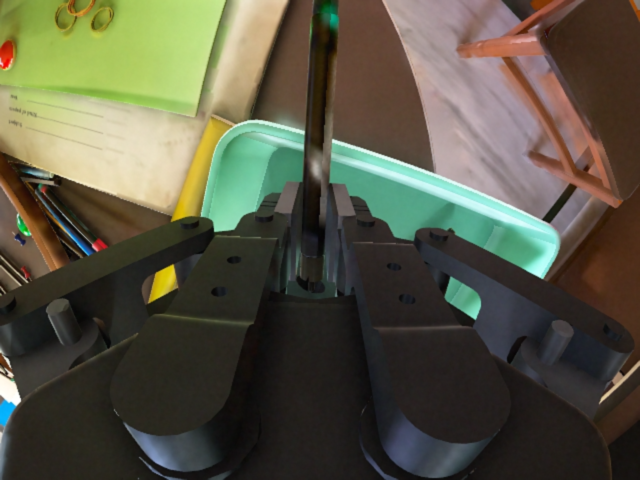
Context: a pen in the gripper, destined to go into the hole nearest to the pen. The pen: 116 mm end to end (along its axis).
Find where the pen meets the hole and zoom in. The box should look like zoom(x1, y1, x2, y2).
zoom(260, 180, 400, 320)
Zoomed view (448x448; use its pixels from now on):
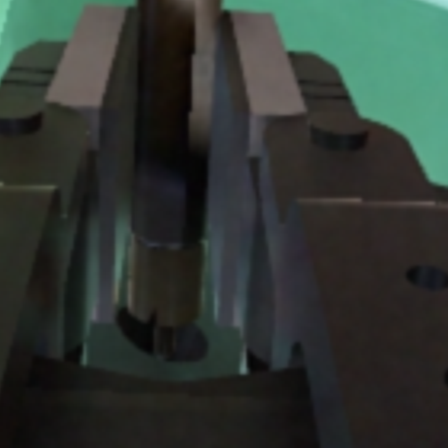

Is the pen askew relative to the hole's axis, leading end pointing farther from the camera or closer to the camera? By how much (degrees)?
3 deg closer

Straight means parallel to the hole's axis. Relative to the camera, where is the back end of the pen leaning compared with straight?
Away from the camera

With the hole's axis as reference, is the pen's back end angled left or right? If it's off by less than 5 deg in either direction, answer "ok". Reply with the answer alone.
Left

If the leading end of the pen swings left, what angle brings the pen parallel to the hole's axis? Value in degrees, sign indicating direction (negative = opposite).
16

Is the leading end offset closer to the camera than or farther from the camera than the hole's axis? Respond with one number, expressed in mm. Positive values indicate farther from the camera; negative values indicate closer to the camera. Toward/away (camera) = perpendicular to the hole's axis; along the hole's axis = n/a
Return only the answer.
-6.8

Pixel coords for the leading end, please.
(163, 357)

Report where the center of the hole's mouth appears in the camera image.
(162, 332)

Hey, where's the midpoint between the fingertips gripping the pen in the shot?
(174, 106)

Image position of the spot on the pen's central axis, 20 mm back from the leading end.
(170, 218)

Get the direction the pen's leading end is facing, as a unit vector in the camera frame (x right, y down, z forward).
[-0.05, 0.93, 0.36]

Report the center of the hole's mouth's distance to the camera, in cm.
14.0 cm

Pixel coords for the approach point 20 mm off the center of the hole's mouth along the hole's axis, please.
(210, 210)

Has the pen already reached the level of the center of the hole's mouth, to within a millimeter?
Yes

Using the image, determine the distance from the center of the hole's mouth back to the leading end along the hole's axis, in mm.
0.8

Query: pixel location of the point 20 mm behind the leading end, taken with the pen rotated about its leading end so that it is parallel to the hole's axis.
(213, 231)

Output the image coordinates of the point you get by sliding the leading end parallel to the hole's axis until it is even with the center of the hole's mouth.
(161, 362)

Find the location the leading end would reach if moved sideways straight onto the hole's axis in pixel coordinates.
(164, 328)

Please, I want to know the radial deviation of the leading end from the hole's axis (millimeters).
7.0
